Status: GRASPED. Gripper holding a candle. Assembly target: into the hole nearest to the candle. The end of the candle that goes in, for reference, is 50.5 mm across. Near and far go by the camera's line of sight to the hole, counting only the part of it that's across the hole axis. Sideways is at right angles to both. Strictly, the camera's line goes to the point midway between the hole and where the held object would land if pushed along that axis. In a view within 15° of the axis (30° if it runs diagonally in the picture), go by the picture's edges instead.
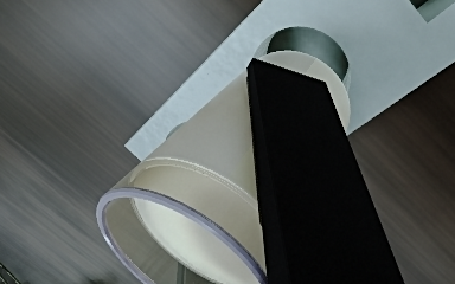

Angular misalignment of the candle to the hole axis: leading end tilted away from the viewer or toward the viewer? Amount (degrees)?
toward, 14 degrees
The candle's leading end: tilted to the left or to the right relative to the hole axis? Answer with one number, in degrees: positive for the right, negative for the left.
+7
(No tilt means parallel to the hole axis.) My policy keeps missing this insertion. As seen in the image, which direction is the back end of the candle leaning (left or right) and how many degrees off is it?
Left, 7 degrees
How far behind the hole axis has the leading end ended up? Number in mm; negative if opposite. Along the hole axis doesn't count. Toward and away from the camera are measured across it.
+3.7
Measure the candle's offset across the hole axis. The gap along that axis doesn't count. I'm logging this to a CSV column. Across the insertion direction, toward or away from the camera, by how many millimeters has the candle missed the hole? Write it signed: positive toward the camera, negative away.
-3.7
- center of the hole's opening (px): (298, 78)
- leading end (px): (294, 102)
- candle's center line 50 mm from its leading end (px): (243, 176)
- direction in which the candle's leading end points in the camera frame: [0.39, -0.52, 0.76]
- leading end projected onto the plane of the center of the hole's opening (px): (300, 87)
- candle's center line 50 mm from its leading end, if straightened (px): (272, 158)
